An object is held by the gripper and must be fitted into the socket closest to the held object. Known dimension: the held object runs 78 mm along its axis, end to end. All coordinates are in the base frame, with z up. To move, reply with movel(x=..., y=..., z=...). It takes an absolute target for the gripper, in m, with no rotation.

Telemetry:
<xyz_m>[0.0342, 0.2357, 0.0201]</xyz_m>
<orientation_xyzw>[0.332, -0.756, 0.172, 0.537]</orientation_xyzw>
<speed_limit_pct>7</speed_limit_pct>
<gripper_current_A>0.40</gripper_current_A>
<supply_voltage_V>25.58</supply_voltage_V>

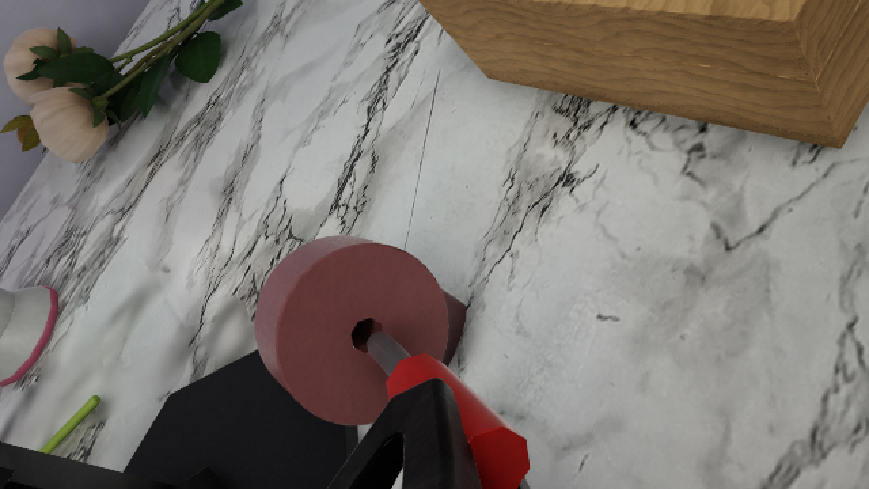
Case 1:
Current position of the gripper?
[0.0342, 0.2357, 0.0201]
